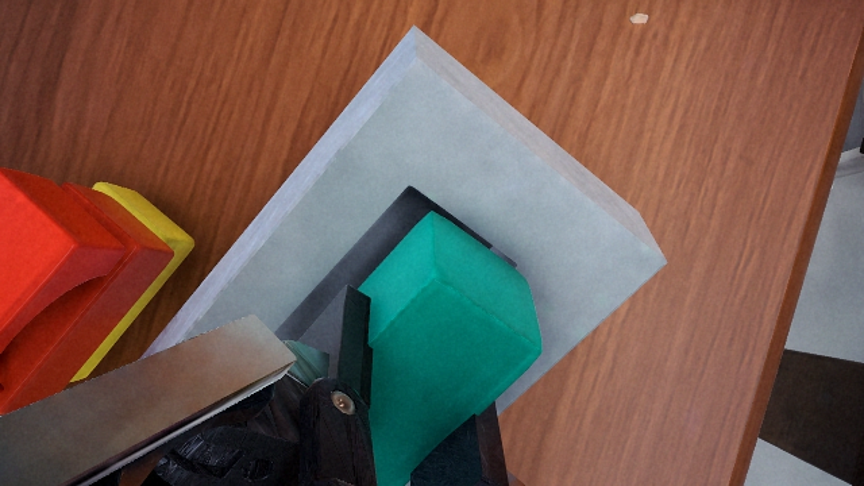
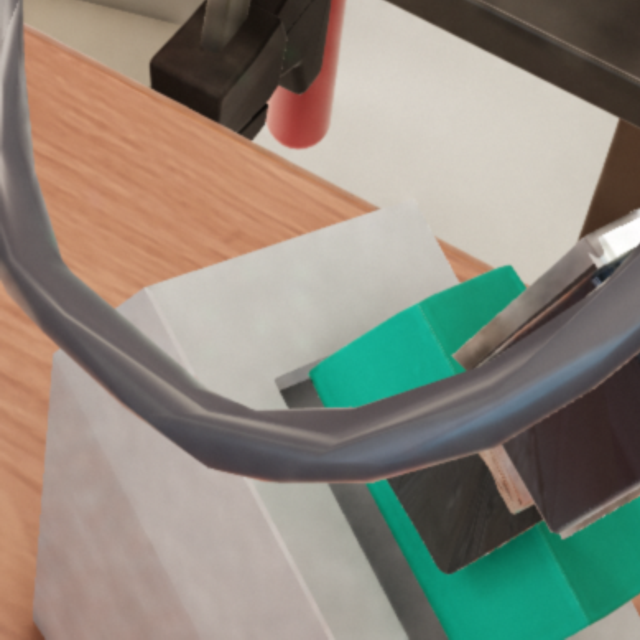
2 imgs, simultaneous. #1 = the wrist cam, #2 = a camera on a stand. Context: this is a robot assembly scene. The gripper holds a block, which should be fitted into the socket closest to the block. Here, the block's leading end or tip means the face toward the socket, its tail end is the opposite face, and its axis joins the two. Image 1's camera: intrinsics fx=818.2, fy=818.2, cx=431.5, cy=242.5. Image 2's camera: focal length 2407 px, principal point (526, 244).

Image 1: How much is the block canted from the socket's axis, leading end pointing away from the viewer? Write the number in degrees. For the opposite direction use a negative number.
1
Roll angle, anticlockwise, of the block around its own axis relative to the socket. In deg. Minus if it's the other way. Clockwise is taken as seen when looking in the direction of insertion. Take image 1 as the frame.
1
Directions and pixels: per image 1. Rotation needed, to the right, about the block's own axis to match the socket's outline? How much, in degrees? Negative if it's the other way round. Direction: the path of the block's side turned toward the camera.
1
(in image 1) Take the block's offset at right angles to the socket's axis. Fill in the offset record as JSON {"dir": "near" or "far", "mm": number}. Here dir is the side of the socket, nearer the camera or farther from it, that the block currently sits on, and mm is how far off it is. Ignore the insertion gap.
{"dir": "far", "mm": 2.7}
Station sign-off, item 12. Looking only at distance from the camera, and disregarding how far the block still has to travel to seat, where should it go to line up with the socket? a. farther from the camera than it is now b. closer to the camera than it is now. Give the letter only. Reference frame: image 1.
b
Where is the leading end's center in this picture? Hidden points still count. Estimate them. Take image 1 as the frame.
(397, 330)
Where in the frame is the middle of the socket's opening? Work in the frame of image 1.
(375, 318)
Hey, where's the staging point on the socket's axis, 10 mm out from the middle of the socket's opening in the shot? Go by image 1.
(374, 343)
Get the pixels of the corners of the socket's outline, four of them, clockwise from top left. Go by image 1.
(408, 182), (518, 264), (348, 432), (241, 368)
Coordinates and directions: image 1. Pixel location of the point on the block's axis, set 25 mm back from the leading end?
(394, 398)
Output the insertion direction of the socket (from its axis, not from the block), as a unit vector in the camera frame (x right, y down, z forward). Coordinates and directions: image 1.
[-0.03, -0.48, 0.88]
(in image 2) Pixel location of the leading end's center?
(436, 500)
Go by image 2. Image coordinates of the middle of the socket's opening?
(416, 516)
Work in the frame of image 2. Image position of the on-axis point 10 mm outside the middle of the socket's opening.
(455, 494)
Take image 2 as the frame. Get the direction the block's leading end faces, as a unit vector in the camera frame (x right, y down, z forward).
[-0.67, 0.43, 0.60]
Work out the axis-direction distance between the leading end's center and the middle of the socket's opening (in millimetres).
0.9 mm
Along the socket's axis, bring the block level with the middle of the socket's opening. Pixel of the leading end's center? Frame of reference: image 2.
(432, 502)
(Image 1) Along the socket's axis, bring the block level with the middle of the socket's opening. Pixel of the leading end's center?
(397, 328)
